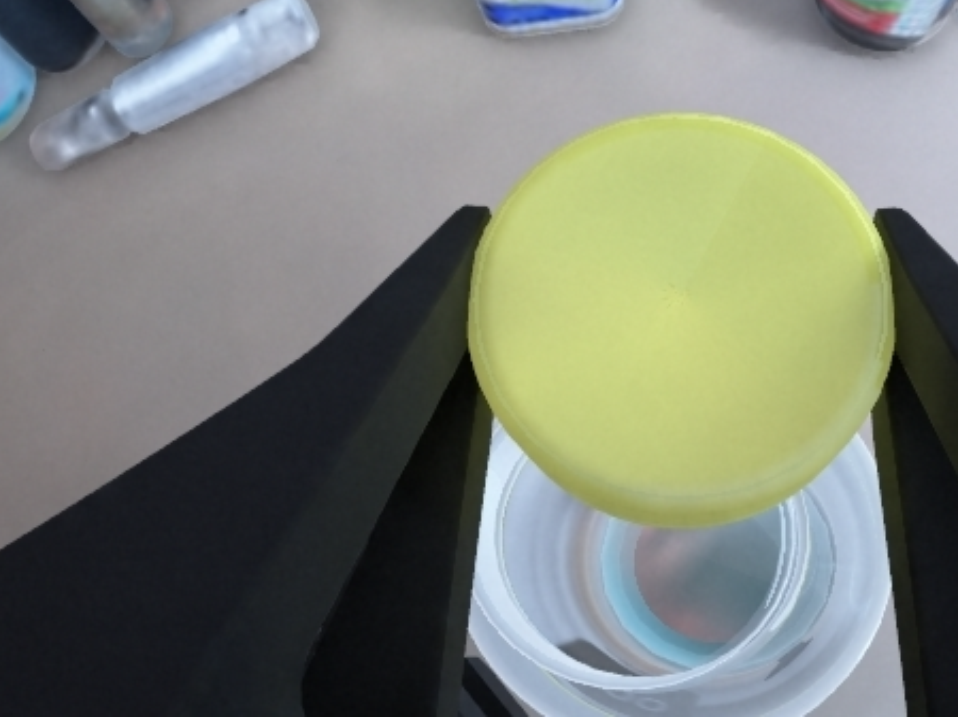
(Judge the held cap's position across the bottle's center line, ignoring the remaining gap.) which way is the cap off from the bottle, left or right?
right
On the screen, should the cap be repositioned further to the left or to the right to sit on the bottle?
It should be repositioned further to the left.
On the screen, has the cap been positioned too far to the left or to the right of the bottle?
It has been positioned too far to the right.
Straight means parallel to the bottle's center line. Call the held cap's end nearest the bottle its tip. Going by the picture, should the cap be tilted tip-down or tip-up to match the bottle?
tip-up
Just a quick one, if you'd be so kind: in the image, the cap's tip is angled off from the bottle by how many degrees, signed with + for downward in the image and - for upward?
+2°
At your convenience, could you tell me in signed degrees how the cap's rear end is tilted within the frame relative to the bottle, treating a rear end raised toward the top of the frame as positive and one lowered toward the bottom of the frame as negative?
+2°
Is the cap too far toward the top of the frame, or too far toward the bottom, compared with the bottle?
Too far toward the top
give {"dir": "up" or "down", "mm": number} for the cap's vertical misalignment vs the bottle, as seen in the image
{"dir": "up", "mm": 20.6}
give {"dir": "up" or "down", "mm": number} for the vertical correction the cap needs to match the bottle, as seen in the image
{"dir": "down", "mm": 20.6}
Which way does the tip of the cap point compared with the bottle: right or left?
Left
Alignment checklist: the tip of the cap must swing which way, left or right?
right
